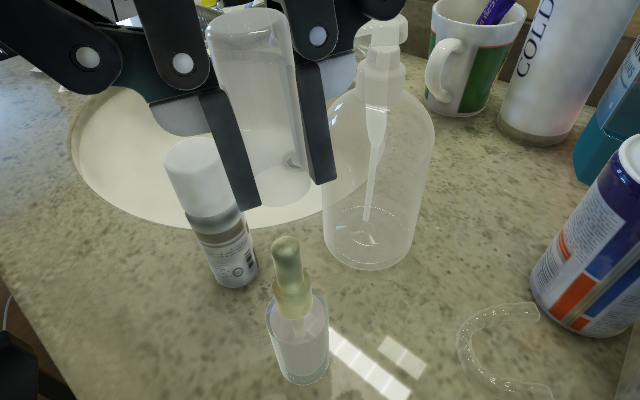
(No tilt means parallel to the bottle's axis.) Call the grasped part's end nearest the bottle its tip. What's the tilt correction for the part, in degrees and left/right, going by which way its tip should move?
2° left
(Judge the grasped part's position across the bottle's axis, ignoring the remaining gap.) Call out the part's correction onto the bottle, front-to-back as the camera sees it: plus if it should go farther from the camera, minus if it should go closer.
-3 mm
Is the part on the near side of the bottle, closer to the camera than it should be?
No
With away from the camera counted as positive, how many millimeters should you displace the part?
-3 mm
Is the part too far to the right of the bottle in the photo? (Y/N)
Y
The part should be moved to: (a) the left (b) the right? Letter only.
a
